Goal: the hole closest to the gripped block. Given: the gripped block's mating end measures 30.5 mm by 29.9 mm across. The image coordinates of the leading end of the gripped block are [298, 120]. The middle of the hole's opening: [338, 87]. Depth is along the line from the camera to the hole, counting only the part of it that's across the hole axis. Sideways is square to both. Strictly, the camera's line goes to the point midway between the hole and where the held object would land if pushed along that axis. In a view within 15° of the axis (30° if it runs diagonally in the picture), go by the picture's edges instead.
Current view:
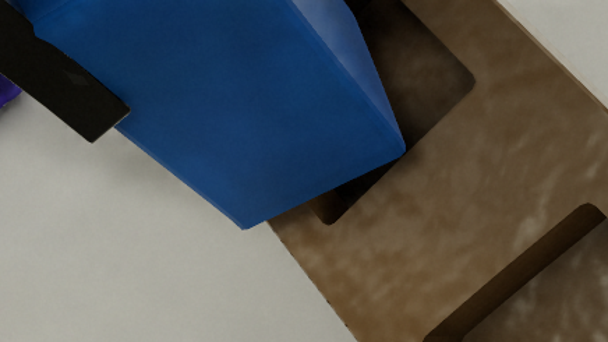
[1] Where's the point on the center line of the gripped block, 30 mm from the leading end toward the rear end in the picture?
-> [208, 25]
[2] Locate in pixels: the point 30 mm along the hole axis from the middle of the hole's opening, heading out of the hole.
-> [245, 46]
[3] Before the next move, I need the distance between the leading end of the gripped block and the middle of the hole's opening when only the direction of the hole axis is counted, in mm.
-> 6.8 mm
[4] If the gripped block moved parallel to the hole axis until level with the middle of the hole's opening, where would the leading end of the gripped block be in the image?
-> [317, 126]
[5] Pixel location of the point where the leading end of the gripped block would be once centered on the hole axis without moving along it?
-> [319, 79]
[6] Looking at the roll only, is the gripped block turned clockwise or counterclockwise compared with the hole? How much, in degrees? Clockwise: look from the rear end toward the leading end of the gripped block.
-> Clockwise, 16°
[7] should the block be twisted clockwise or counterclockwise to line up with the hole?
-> counterclockwise
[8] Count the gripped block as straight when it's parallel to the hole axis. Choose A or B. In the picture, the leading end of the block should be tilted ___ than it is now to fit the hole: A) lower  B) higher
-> B
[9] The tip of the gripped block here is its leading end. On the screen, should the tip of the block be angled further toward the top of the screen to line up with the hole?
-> Yes
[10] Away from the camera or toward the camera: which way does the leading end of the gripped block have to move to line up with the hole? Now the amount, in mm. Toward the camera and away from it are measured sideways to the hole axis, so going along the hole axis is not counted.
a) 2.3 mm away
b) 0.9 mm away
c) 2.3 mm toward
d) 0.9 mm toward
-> d
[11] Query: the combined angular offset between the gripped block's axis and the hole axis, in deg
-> 17°
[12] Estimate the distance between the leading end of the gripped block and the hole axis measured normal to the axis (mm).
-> 7.5 mm
